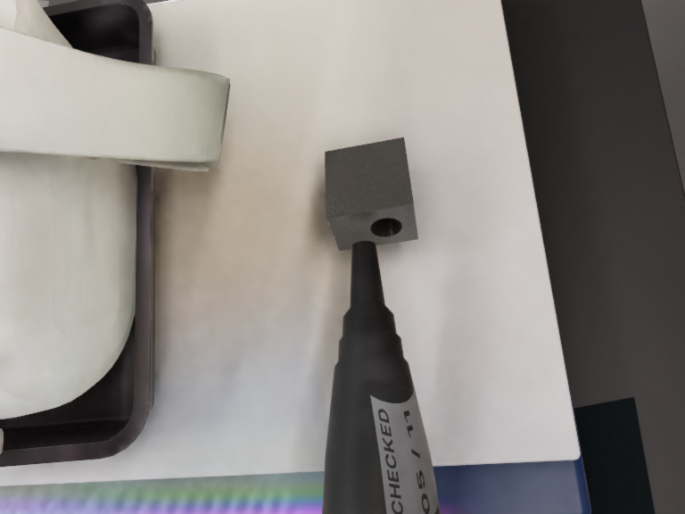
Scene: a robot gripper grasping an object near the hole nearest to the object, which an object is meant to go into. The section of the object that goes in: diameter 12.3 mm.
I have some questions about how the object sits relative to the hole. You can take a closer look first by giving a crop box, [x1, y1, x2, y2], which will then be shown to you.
[280, 180, 440, 340]
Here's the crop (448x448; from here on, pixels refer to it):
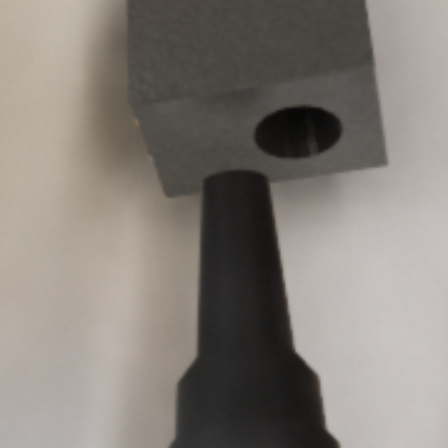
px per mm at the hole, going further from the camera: 3.9
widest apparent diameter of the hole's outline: 89 px
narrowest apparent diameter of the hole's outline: 52 px
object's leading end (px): (235, 182)
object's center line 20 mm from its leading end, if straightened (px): (243, 300)
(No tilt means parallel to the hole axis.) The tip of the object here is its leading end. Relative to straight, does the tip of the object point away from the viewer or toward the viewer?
toward
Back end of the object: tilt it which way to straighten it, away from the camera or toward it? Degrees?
Toward the camera, 14°
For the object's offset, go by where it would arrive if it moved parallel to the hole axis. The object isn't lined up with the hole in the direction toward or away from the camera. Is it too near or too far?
Too near
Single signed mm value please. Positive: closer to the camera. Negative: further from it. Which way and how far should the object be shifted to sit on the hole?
-3
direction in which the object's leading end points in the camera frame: [-0.04, -0.94, 0.33]
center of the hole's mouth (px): (297, 133)
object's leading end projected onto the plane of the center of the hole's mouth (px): (231, 125)
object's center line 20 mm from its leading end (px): (243, 313)
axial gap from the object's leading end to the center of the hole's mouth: 10 mm
